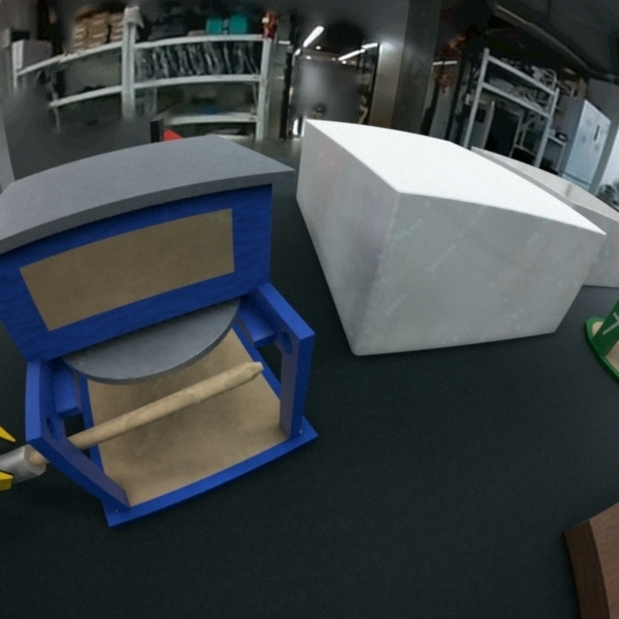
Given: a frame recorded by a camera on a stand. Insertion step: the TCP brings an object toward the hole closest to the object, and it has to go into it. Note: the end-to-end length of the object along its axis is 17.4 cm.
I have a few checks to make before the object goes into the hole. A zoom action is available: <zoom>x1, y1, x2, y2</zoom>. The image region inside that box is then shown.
<zoom>180, 300, 320, 440</zoom>
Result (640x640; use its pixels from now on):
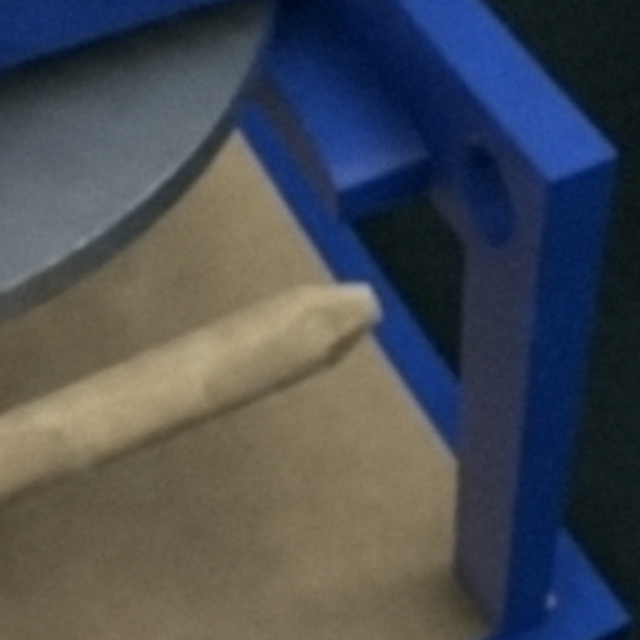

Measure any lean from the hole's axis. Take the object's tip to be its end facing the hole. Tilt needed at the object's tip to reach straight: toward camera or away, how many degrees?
Away, 17°

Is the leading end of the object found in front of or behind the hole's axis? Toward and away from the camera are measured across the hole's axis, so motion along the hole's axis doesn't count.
In front

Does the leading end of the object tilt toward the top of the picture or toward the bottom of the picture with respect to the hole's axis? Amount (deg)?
Up, 2 degrees

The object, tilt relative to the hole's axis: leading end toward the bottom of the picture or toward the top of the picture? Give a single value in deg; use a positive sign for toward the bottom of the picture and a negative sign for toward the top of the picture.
-2
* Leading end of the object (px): (375, 299)
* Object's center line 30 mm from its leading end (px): (94, 422)
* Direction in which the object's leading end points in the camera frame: [0.90, -0.40, 0.19]
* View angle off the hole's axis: 68 degrees
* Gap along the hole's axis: 15.9 mm
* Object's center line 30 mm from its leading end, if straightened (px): (83, 418)
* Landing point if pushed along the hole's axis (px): (517, 240)
